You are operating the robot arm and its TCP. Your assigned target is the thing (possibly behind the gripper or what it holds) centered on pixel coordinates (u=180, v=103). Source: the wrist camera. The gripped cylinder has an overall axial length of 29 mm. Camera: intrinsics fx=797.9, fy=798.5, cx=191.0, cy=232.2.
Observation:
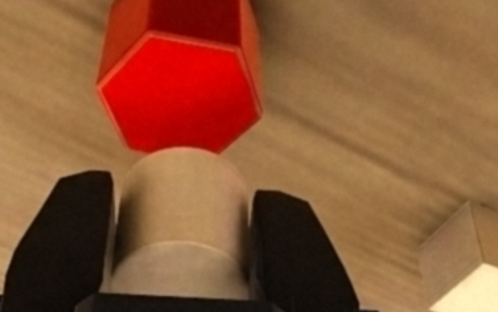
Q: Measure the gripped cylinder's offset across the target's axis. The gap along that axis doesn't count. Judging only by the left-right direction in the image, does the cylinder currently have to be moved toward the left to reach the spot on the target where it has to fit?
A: Yes

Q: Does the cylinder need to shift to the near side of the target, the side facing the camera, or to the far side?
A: near

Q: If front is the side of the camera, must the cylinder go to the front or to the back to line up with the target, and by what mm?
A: To the front, 5.0 mm.
